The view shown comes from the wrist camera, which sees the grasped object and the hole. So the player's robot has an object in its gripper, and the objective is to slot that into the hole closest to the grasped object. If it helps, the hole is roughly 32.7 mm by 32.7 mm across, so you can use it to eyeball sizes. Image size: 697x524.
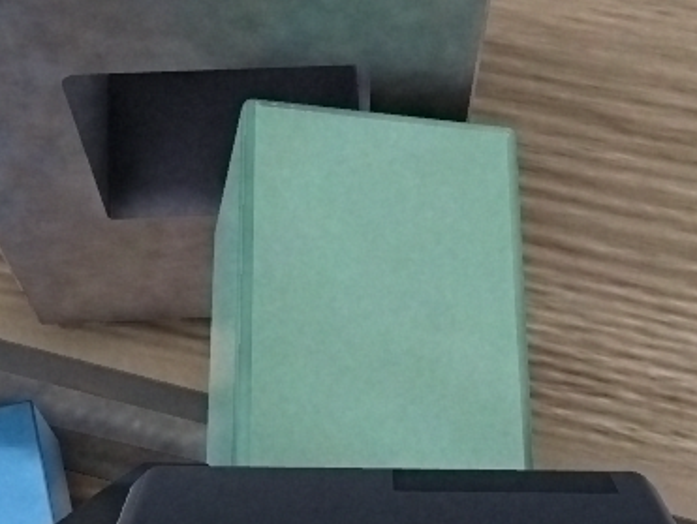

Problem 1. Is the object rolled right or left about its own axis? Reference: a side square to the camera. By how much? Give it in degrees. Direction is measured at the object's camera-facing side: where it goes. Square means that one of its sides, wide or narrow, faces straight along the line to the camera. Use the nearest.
right, 12°
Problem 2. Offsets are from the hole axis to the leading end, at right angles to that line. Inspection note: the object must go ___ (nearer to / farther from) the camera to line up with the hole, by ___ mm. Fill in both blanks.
Nearer to, 0.9 mm
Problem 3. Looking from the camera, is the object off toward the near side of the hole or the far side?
Far side
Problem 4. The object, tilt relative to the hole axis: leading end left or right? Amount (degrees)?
right, 3°
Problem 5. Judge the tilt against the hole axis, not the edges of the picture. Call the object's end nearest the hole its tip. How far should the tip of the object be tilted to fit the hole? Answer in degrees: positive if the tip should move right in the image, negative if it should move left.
-3°
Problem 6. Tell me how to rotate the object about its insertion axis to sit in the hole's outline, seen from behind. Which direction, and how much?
Counterclockwise, 11 degrees
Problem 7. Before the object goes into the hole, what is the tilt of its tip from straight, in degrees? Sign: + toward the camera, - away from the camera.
-2°
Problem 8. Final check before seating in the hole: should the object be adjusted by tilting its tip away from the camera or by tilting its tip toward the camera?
It should be adjusted by tilting its tip 2° toward the camera.
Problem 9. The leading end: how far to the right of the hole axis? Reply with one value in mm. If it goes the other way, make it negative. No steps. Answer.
+14.8
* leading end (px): (356, 178)
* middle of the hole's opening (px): (227, 149)
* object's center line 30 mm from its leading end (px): (358, 420)
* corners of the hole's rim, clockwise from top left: (57, 75), (371, 64), (365, 209), (108, 219)
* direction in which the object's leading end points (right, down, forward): [-0.02, -0.94, 0.35]
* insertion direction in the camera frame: [-0.07, -0.95, 0.31]
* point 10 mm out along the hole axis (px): (230, 226)
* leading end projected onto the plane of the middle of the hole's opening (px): (354, 148)
